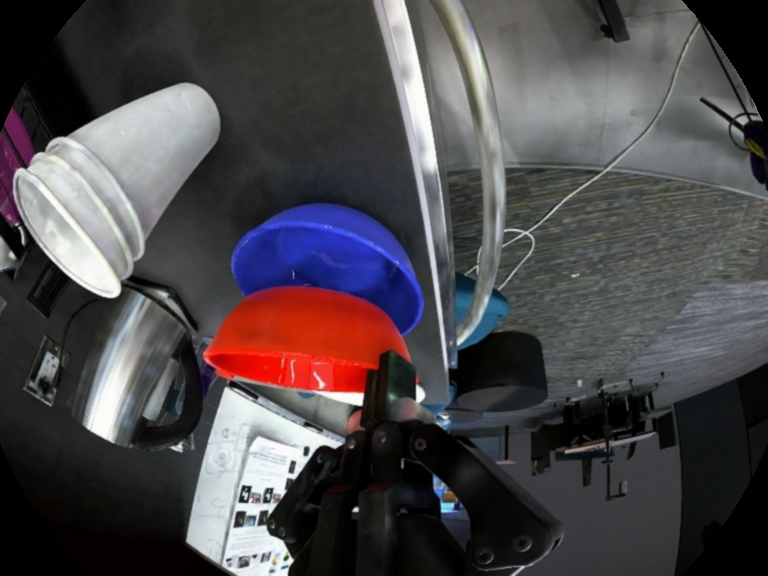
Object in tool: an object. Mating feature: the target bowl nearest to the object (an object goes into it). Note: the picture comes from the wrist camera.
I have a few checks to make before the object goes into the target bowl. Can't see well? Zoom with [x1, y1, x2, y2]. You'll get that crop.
[210, 170, 520, 480]
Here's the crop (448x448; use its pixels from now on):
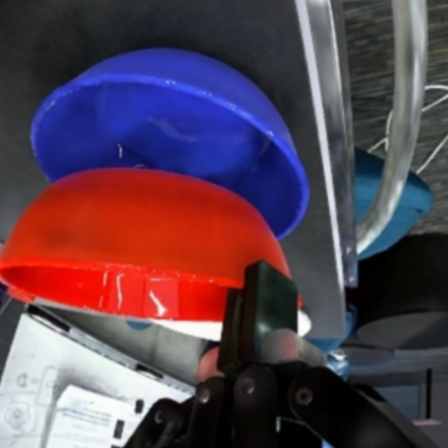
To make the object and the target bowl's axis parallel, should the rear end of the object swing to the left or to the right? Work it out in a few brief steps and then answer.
Leading end at (153, 213)
30 mm back along its center line: (146, 273)
If it were straight, that would be at (136, 269)
The difference has a component of 11.1 px to the right
At about 2.19 px/mm, that's 11.1 / 2.19 = 5.1 mm
Its rear end leans asin(5.1 / 30) = 10° that way, so its leading end points to the left
Answer: left
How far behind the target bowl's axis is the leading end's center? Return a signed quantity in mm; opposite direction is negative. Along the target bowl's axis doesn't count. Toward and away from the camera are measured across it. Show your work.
Leading end at (153, 213), target bowl at (162, 188)
Gap along the axis ≈ 10.9 mm
Pushed straight in, it lands at (159, 194)
Its miss has a component of 6.6 px away from the viewer
Scale that way ≈ 1.03 px/mm
Offset = 6.6 / 1.03 = 6.4 mm
Answer: +6.4
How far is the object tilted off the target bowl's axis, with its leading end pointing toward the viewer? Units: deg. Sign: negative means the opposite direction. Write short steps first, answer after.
Leading end at (153, 213)
30 mm back along its center line: (146, 273)
If it were straight, that would be at (136, 269)
The difference has a component of 2.7 px away from the viewer
At about 0.72 px/mm, that's 2.7 / 0.72 = 3.8 mm
Its rear end leans asin(3.8 / 30) = 7° that way, so its leading end points toward the viewer
Answer: +7
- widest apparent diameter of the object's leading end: 208 px
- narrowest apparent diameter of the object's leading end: 75 px
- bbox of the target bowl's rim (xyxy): [35, 82, 299, 252]
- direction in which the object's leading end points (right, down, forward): [0.02, -0.89, 0.45]
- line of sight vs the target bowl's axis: 59°
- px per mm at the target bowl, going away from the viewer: 1.1
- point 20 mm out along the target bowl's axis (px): (151, 224)
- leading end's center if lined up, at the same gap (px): (156, 207)
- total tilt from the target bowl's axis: 12°
